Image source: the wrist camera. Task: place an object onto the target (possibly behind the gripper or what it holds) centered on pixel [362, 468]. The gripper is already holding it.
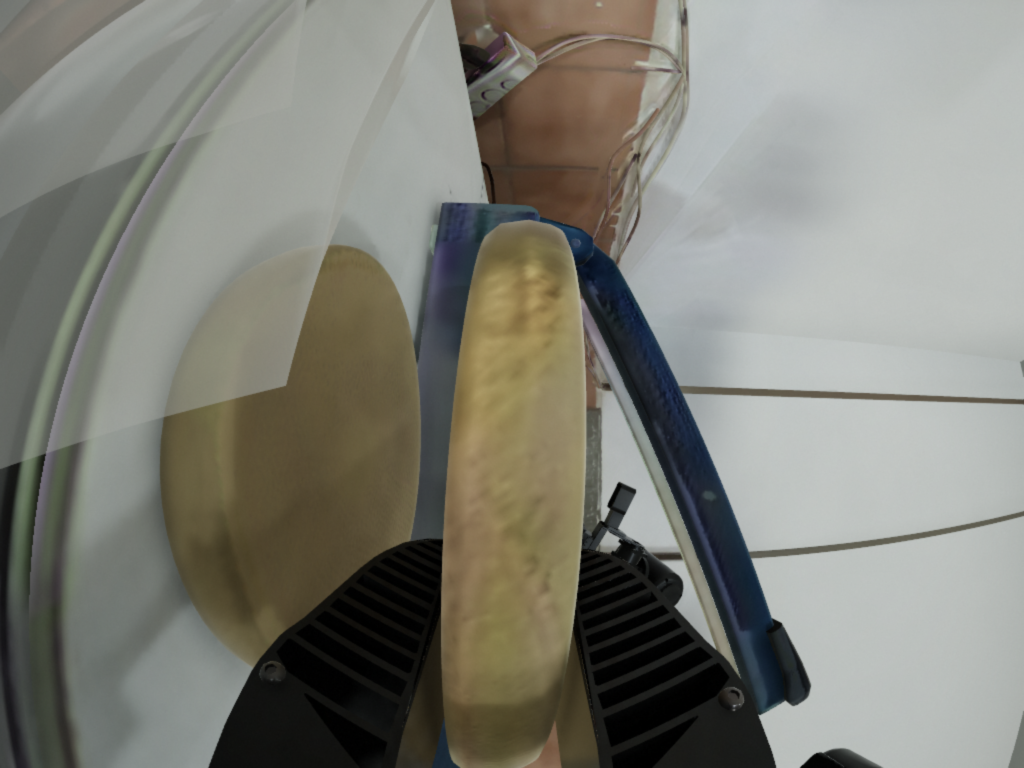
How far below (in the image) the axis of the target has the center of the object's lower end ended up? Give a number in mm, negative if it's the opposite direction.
5.4
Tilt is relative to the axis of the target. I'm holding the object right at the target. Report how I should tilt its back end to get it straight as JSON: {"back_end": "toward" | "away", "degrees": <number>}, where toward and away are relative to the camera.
{"back_end": "toward", "degrees": 6}
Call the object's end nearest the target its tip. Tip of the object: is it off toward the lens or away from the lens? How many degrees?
Toward the lens, 6°
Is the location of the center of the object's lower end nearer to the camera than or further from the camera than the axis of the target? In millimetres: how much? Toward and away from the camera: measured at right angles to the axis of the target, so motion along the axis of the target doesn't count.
20.4 mm nearer
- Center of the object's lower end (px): (477, 496)
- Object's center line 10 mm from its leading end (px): (514, 499)
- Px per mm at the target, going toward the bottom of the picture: 2.9
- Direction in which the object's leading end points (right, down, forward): [-1.00, -0.06, 0.00]
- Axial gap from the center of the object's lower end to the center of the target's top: 44.0 mm
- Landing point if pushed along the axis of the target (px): (334, 482)
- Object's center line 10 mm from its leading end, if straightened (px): (513, 499)
